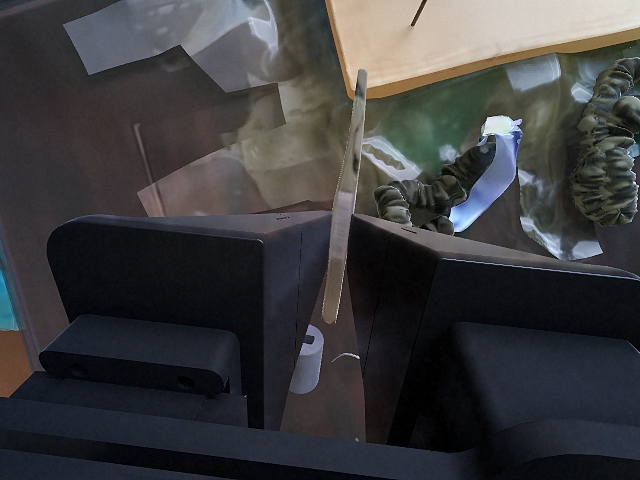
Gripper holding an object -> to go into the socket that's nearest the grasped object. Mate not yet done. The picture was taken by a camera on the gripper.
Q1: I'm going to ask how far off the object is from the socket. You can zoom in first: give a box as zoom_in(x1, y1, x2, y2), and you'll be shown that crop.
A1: zoom_in(270, 250, 380, 360)
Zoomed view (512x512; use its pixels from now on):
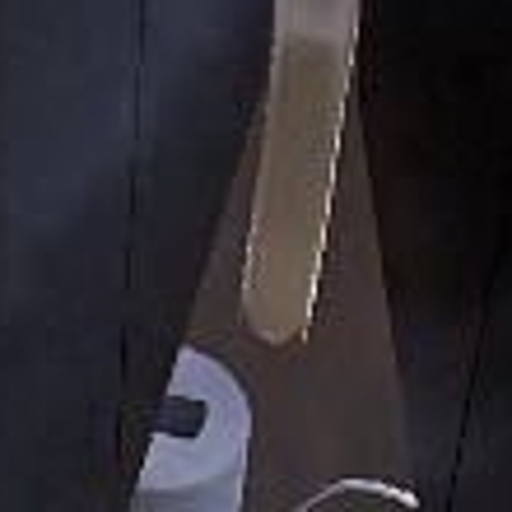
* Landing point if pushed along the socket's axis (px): (262, 413)
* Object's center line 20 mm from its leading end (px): (296, 172)
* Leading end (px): (272, 342)
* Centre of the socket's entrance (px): (158, 412)
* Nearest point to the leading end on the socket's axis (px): (164, 341)
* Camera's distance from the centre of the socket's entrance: 15.2 cm

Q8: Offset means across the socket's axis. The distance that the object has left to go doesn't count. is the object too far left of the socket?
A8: no

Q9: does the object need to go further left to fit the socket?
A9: yes
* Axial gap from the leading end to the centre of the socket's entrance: 9.4 mm

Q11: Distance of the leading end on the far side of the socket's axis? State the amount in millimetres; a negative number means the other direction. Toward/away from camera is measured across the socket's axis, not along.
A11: 1.4
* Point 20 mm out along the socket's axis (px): (172, 253)
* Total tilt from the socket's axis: 0°
